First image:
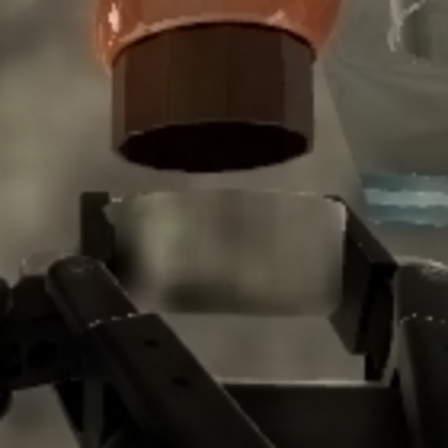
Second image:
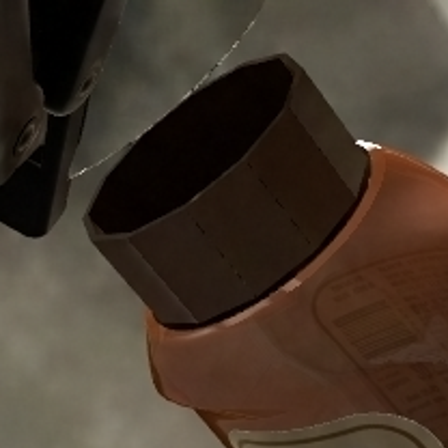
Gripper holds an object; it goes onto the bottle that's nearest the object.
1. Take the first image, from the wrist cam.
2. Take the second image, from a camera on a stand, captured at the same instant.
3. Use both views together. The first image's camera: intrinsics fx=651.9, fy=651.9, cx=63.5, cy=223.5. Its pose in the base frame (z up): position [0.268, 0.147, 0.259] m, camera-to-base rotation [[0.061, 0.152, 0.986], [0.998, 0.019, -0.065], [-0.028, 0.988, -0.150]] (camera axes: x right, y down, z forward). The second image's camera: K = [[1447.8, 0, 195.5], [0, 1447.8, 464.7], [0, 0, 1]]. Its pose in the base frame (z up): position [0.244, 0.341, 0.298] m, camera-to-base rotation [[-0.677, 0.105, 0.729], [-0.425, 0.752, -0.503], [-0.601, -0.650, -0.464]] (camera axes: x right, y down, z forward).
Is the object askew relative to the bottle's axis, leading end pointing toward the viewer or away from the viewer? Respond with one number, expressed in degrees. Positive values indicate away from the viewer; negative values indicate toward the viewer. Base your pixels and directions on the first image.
-0.6
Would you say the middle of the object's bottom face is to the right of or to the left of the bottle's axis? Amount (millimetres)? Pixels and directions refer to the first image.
2.1 mm right
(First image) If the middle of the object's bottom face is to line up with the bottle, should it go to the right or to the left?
Left
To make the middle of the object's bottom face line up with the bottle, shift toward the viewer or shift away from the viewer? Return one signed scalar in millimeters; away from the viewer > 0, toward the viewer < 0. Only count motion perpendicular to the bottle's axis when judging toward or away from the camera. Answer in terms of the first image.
2.5
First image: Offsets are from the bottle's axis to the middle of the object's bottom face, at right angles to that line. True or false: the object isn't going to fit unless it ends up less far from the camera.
False
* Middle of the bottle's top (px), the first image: [209, 150]
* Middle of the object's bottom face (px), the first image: [219, 210]
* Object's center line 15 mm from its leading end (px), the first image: [219, 274]
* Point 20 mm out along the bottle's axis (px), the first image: [210, 233]
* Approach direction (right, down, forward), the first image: [0.03, -0.99, 0.15]
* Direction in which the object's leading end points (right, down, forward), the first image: [0.04, -0.99, 0.14]
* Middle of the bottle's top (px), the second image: [188, 144]
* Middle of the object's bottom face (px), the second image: [141, 78]
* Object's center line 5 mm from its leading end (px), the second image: [122, 55]
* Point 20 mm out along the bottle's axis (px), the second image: [116, 54]
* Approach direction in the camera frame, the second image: [0.60, 0.65, 0.46]
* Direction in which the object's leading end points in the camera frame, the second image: [0.60, 0.66, 0.45]
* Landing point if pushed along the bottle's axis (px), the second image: [195, 146]
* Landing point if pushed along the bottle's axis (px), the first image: [219, 147]
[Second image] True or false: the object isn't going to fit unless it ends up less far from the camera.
False
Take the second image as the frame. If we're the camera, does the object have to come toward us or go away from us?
away from us
